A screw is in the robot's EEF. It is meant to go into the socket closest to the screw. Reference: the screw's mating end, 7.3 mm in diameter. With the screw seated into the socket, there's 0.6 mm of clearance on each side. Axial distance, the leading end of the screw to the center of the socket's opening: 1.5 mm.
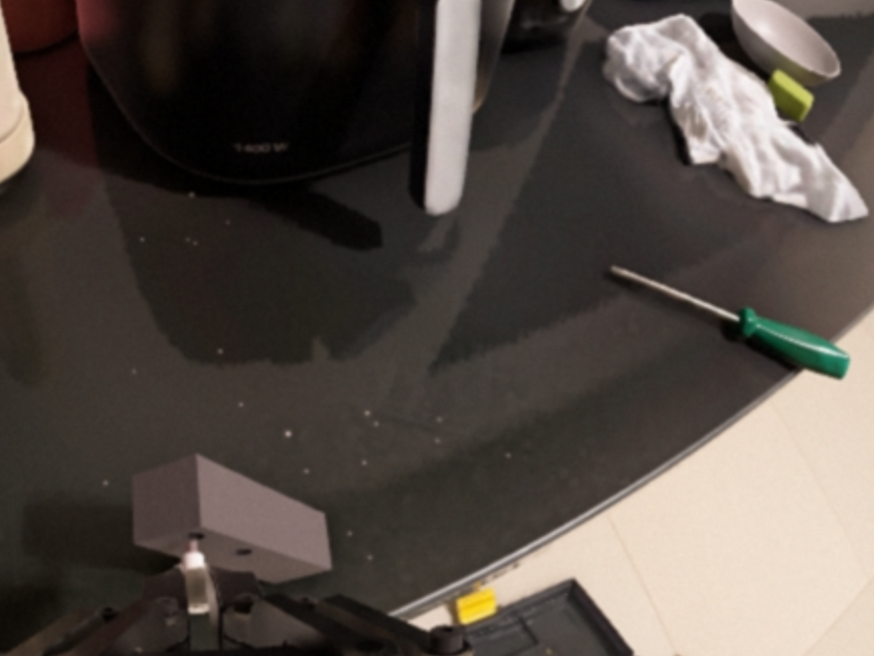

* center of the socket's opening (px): [192, 537]
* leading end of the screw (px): [191, 541]
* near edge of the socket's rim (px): [192, 533]
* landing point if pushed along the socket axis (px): [191, 537]
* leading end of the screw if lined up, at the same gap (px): [192, 541]
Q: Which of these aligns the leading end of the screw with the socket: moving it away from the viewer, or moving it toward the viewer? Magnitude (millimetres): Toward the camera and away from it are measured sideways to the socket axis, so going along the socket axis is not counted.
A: Unclear from this view: probably between 3.0 mm toward and 8.0 mm away. I'd look again from closer, or from another side.
